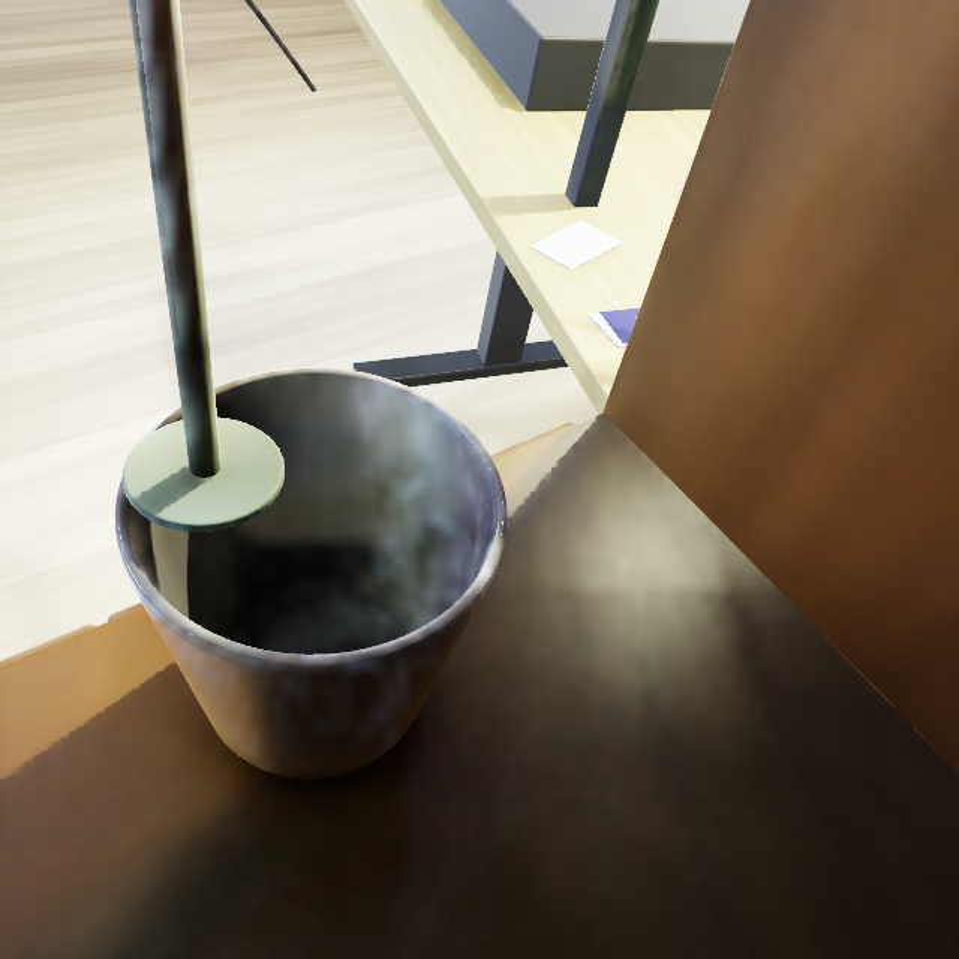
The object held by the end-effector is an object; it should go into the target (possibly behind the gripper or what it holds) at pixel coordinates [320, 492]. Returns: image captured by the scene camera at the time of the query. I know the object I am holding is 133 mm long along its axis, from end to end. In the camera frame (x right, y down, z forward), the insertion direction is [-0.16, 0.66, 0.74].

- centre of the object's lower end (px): (206, 475)
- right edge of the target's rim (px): (493, 482)
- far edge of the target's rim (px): (306, 371)
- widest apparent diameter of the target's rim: 370 px
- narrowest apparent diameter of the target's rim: 280 px
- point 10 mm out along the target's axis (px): (320, 454)
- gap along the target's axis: 3.4 mm
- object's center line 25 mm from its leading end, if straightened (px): (191, 363)
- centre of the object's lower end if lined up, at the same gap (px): (320, 480)
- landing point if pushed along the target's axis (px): (207, 488)
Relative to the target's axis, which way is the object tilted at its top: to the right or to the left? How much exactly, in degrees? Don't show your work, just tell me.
0°
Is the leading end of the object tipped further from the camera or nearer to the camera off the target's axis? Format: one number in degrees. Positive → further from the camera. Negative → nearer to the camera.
-3
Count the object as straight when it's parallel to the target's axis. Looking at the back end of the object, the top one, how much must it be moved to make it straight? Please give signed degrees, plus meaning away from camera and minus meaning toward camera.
-3°
